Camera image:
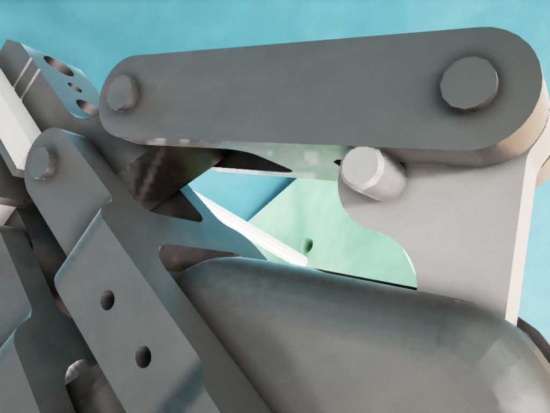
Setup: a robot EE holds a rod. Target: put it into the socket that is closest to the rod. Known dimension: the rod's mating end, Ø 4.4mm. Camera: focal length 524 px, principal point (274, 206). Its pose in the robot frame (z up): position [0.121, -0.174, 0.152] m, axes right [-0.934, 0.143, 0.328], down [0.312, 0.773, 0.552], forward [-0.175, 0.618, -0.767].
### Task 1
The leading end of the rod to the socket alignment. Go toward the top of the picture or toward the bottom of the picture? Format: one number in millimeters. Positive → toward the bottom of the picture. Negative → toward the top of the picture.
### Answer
-5.3
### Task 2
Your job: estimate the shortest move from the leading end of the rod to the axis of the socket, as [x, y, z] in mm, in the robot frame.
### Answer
[-2.9, -2.4, -4.8]
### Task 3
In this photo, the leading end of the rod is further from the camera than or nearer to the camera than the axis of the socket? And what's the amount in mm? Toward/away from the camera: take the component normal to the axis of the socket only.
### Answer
nearer, 3.0 mm
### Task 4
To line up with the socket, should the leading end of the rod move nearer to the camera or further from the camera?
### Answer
further
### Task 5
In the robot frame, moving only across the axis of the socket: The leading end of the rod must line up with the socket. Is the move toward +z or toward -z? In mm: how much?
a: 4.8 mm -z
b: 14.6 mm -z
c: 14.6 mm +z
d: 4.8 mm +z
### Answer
a
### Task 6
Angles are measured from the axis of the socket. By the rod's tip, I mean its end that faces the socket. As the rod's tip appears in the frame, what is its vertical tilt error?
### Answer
Tip tilted down
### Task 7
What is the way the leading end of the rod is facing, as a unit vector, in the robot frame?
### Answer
[-0.63, 0.76, 0.14]
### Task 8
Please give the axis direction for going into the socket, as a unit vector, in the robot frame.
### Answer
[-0.63, 0.78, 0.00]
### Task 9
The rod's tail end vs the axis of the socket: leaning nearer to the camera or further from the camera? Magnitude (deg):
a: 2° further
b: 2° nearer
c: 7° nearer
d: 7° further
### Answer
d
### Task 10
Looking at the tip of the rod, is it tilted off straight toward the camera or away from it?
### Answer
Toward
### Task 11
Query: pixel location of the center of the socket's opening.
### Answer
(306, 245)
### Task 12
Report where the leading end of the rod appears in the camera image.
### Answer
(303, 263)
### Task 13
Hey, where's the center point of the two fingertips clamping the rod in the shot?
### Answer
(9, 107)
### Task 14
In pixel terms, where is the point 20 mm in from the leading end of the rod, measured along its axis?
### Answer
(255, 234)
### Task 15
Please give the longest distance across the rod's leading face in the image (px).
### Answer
14 px
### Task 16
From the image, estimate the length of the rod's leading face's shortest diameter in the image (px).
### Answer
8 px
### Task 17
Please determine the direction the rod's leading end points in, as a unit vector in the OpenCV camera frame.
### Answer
[0.74, 0.47, 0.48]
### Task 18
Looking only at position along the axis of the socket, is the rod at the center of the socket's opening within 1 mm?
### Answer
yes
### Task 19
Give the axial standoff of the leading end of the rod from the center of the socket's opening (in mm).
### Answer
0.3 mm
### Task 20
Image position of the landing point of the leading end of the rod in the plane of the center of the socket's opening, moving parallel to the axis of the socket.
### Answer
(304, 263)
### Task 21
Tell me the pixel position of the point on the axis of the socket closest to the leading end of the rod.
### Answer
(305, 245)
